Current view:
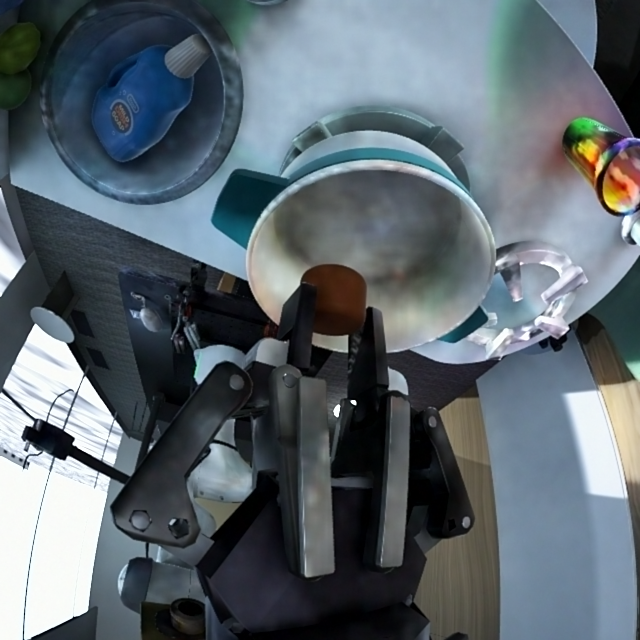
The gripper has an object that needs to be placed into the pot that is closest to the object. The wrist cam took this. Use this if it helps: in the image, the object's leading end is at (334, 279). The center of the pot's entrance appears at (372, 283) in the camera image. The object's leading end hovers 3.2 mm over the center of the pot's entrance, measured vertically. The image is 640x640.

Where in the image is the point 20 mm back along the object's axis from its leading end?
(329, 317)

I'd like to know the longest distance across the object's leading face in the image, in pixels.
62 px

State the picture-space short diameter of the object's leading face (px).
33 px

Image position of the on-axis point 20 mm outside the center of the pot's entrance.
(374, 315)

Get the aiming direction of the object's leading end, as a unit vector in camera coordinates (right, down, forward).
[0.11, -0.90, 0.41]

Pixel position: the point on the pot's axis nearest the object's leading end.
(372, 288)

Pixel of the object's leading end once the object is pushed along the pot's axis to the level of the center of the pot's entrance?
(334, 274)

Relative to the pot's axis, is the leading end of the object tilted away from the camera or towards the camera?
Towards

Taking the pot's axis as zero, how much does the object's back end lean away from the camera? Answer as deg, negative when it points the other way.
15

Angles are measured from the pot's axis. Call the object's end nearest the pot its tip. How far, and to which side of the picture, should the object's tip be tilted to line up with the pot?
4° to the left

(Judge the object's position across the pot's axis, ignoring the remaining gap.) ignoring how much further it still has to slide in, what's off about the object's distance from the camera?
it's too close

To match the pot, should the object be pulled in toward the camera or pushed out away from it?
Pushed out

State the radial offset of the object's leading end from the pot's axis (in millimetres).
19.2 mm
